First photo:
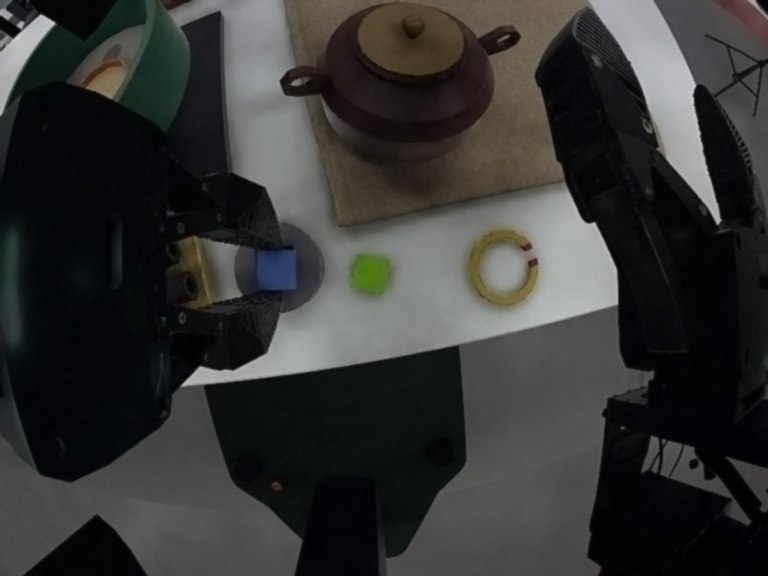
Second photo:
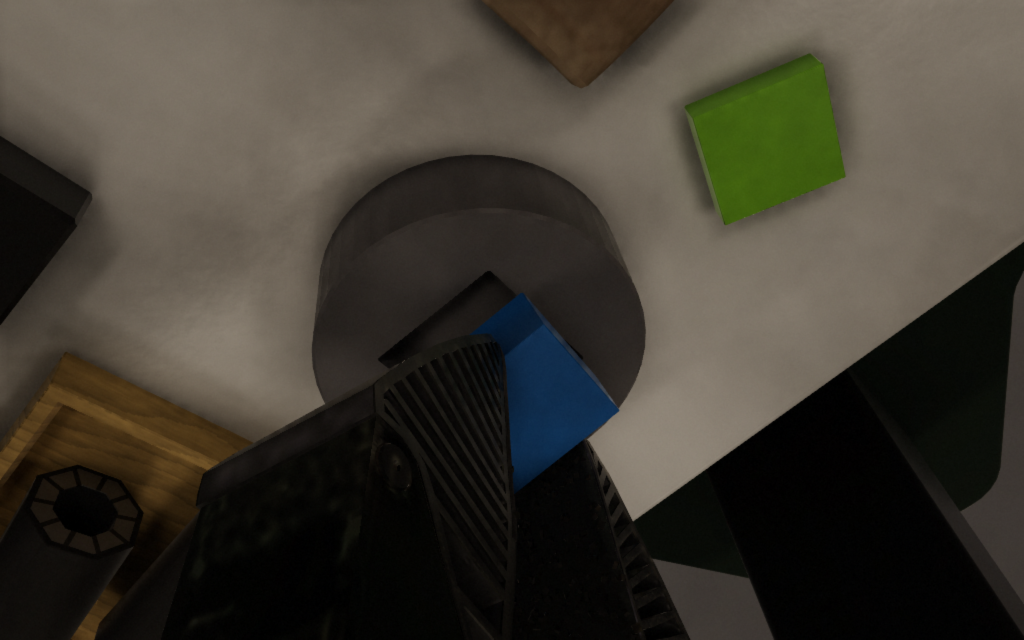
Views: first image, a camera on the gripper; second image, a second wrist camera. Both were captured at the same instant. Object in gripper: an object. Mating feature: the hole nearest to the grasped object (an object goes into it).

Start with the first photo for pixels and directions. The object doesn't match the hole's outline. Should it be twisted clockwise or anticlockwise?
anticlockwise

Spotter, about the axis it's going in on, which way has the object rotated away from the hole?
Clockwise

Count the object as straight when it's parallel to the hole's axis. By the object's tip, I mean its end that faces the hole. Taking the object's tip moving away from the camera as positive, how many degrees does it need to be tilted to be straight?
-11.5°

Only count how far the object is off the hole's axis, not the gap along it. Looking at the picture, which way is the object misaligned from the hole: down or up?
Down

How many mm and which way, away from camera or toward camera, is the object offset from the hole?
3.6 mm toward the camera.
